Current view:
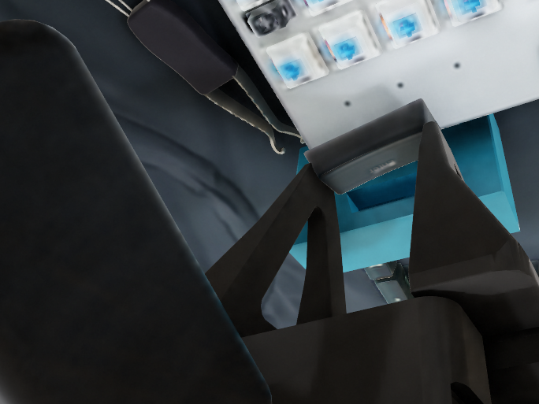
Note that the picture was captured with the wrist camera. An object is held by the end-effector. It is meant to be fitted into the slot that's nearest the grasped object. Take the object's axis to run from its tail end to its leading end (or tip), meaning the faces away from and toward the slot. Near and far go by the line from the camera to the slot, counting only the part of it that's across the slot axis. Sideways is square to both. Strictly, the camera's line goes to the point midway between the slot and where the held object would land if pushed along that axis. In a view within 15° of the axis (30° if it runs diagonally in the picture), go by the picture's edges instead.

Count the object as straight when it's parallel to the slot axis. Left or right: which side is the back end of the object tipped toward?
Left
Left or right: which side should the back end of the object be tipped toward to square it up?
Right
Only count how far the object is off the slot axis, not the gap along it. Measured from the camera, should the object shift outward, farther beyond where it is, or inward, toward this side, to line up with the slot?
Outward
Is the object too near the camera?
Yes
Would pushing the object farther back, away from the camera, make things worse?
No
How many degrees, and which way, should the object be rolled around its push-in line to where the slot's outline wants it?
7.4° clockwise.
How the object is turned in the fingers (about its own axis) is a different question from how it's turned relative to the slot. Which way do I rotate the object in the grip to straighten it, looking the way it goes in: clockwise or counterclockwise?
clockwise
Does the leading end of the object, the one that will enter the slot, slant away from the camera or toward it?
away
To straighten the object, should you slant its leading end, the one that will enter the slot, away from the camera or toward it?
toward
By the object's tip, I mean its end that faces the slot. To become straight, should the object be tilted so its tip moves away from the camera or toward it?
It should be tilted so its tip moves toward the camera.
